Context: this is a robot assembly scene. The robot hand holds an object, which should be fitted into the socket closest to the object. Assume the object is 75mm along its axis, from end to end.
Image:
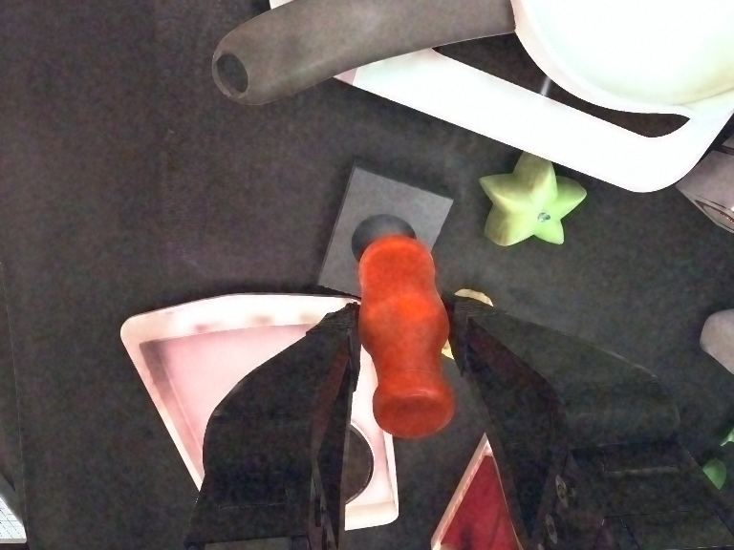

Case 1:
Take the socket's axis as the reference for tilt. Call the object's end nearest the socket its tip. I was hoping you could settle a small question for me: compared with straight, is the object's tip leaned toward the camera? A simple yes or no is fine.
Yes
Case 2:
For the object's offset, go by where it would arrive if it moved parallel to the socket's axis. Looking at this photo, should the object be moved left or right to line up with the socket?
It should be moved left.
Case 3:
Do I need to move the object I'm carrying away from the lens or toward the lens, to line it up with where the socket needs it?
I need to move it away from the lens.
